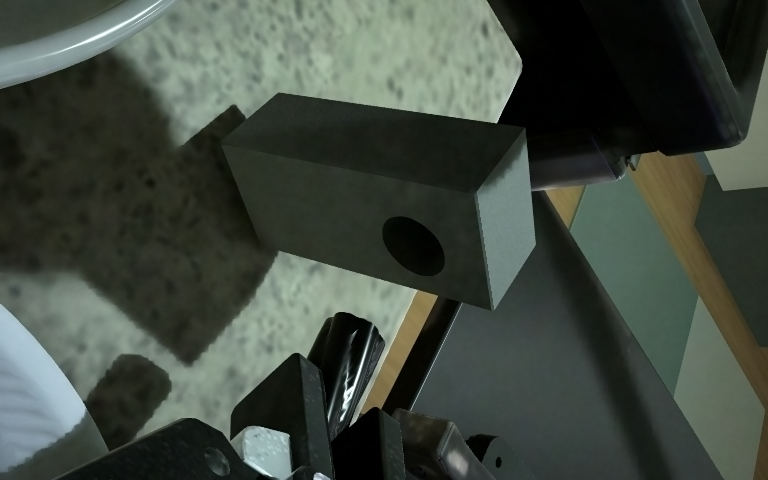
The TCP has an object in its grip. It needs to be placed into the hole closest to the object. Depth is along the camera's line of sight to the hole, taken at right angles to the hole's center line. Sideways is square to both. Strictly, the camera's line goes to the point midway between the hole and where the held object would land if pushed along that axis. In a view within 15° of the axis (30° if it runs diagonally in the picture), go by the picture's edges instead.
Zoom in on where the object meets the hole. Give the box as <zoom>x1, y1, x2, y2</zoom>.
<zoom>230, 190, 500, 460</zoom>
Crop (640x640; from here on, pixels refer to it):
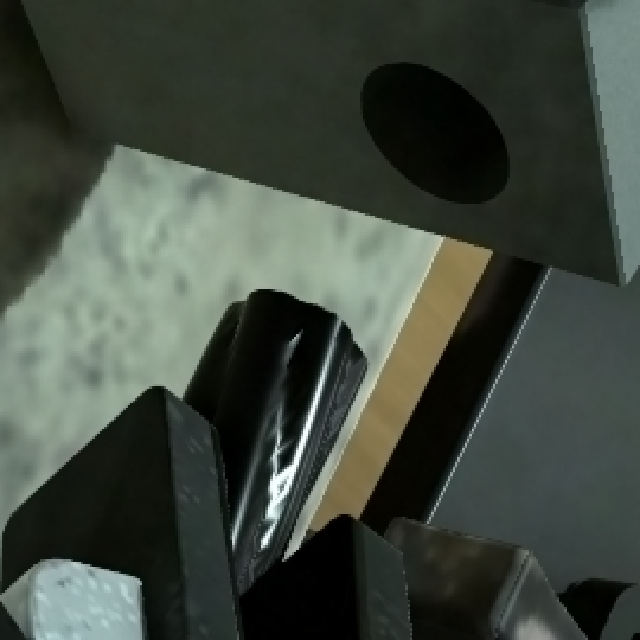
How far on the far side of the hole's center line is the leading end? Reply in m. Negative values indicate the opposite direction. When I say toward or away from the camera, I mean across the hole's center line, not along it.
0.013
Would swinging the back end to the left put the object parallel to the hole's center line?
Yes
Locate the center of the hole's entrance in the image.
(434, 135)
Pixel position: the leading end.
(300, 332)
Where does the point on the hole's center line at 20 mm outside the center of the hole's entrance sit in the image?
(331, 265)
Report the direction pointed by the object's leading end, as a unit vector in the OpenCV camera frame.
[0.35, -0.72, 0.60]
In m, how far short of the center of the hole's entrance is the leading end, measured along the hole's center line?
0.021 m
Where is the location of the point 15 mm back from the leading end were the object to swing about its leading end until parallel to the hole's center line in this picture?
(216, 440)
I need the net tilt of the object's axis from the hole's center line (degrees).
11°
